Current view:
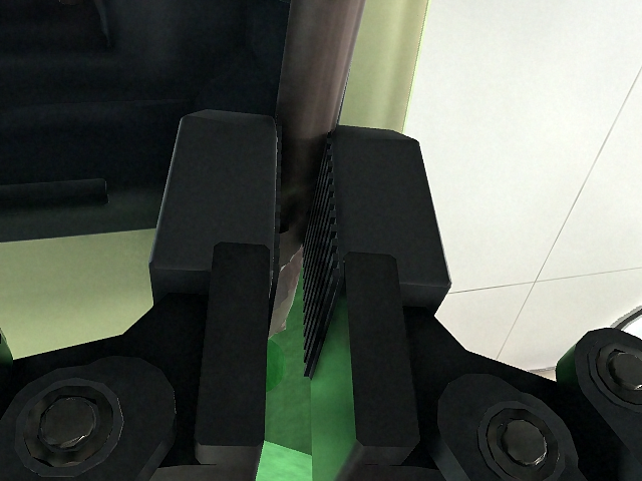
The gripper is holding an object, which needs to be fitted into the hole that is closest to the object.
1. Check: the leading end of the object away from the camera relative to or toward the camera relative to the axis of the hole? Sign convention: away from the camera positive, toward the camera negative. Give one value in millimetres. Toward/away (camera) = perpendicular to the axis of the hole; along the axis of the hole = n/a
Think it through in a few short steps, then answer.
Leading end at (264, 333), hole at (249, 364)
Gap along the axis ≈ 5.3 mm
Pushed straight in, it lands at (263, 354)
Its miss has a component of 10.0 px away from the camera
Scale that way ≈ 5.88 px/mm
Offset = 10.0 / 5.88 = 1.7 mm
Answer: 1.7
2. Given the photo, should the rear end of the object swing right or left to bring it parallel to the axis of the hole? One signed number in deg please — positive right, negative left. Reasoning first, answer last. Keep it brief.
Leading end at (264, 333)
30 mm back along its center line: (293, 181)
If it were straight, that would be at (274, 162)
The difference has a component of 18.9 px right
At about 9.77 px/mm, that's 18.9 / 9.77 = 1.9 mm
Its rear end leans asin(1.9 / 30) = 4° that way, so its leading end points left
Answer: -4
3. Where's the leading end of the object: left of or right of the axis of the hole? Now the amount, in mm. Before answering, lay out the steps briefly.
Leading end at (264, 333), hole at (249, 364)
Gap along the axis ≈ 5.3 mm
Pushed straight in, it lands at (263, 354)
Its miss has a component of 14.1 px right
Scale that way ≈ 6.93 px/mm
Offset = 14.1 / 6.93 = 2.0 mm
Answer: Right, 2.0 mm
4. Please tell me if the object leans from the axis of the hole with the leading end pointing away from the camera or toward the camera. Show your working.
If it were straight, the object would be seen about 36° from end-on
It's seen about 31° from end-on
Its rear end leans 36 - 31 = 5° toward the camera, so its leading end points away from the camera
Answer: Away
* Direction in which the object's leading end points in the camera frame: [-0.17, 0.63, 0.76]
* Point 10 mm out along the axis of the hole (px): (250, 322)
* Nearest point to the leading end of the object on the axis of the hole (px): (249, 342)
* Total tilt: 6 degrees
